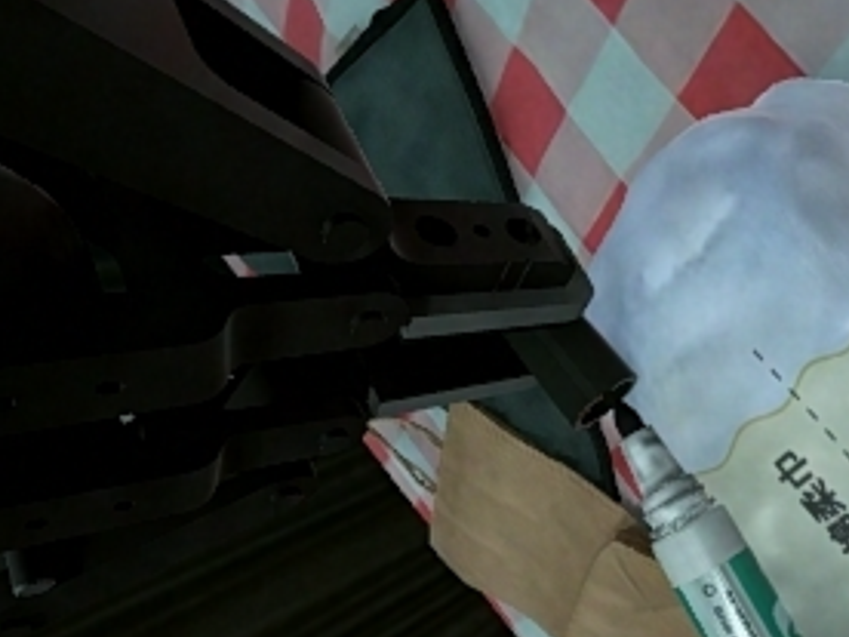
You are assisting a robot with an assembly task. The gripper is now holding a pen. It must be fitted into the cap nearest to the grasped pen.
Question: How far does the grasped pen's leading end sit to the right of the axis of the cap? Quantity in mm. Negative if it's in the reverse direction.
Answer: +1.6
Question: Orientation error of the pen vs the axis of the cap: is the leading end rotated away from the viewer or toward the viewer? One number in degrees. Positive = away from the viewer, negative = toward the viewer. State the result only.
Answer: -1
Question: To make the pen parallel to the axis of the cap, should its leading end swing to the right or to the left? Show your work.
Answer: Leading end at x=615, y=400
30 mm back along its center line: x=695, y=539
If it were straight, that would be at x=718, y=523
The difference has a component of 27.8 px to the left
At about 5.43 px/mm, that's 27.8 / 5.43 = 5.1 mm
Its back end leans asin(5.1 / 30) = 10° that way, so its leading end points to the right
Final answer: left
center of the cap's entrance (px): x=606, y=403
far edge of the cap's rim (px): x=611, y=408
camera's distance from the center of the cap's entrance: 13.1 cm
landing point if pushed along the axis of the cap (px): x=610, y=395
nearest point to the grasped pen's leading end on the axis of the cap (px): x=611, y=408
